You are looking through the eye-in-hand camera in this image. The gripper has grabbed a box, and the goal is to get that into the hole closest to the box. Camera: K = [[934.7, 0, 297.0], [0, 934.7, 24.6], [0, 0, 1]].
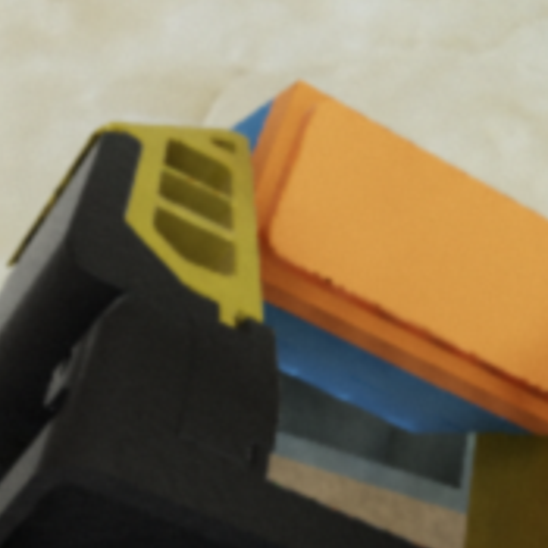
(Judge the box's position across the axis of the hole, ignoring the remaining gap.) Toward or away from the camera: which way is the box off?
Toward the camera

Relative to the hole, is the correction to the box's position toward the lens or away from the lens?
Away from the lens

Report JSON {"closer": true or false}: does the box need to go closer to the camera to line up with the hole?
{"closer": false}

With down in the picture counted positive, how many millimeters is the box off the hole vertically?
-12 mm

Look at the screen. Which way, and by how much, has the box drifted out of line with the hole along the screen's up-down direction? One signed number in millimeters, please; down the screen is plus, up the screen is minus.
-12 mm

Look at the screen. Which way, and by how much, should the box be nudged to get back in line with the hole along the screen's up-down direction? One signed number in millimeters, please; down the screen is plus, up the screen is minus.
+12 mm

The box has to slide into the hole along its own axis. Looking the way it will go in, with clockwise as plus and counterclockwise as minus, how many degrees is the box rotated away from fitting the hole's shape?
+6°
